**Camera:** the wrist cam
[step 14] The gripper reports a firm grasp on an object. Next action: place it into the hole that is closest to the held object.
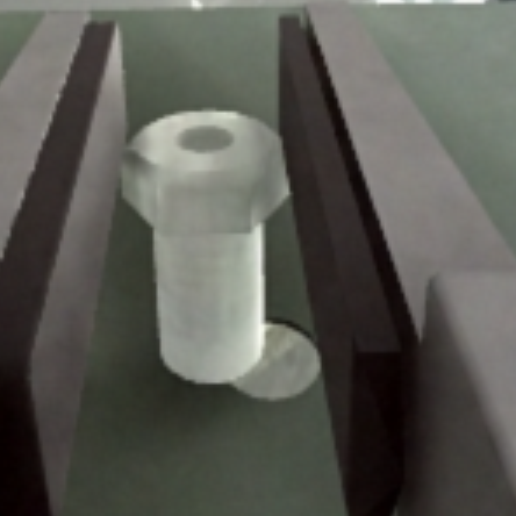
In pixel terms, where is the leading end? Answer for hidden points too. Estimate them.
[211, 350]
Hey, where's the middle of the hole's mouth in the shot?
[269, 356]
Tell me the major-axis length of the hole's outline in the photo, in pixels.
102 px
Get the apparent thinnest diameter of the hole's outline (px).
81 px
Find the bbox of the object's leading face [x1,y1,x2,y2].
[160, 317, 263, 388]
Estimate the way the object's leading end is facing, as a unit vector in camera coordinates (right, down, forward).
[0.03, 0.94, 0.33]
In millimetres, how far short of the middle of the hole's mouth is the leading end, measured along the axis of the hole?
3.7 mm
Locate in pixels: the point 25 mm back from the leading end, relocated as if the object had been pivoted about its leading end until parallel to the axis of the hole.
[205, 159]
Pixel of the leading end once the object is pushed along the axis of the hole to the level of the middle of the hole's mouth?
[212, 374]
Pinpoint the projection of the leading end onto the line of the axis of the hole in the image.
[270, 332]
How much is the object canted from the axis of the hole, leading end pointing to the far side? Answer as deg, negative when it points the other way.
-9
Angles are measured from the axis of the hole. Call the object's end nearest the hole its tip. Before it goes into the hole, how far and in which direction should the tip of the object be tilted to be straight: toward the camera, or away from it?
9° away from the camera
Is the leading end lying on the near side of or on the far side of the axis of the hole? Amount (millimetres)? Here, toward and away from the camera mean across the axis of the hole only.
near side, 2.5 mm
